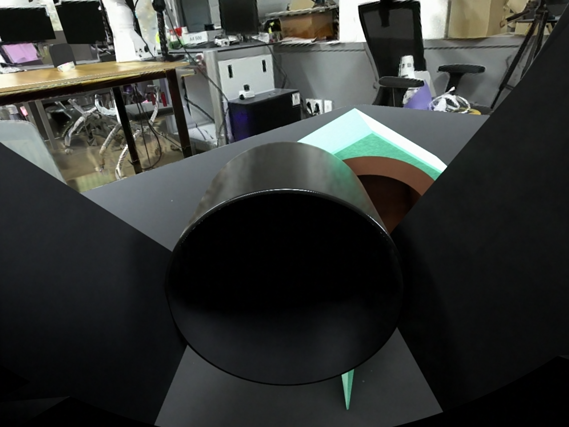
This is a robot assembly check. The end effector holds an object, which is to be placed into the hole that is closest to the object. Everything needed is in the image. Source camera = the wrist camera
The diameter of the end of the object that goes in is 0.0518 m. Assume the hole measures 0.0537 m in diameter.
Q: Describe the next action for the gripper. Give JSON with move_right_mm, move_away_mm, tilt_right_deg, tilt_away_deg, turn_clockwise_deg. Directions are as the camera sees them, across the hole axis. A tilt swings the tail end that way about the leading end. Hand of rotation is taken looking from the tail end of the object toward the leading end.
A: {"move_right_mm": 24.2, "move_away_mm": 22.8, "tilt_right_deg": -1, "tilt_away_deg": 2, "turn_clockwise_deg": 0}
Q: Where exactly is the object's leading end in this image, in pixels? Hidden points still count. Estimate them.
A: [286, 202]
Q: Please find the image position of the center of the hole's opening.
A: [362, 242]
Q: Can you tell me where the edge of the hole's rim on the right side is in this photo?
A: [435, 229]
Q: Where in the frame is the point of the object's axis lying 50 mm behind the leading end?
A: [285, 291]
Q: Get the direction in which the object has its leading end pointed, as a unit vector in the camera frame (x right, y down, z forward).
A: [0.01, -0.43, 0.90]
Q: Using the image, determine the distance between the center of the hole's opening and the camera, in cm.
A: 14.2 cm
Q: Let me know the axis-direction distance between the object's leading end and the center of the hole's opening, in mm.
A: 2.6 mm
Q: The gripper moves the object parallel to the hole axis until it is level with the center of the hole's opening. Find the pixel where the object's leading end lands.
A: [286, 199]
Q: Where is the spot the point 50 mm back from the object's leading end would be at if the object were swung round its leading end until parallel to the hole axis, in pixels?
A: [284, 296]
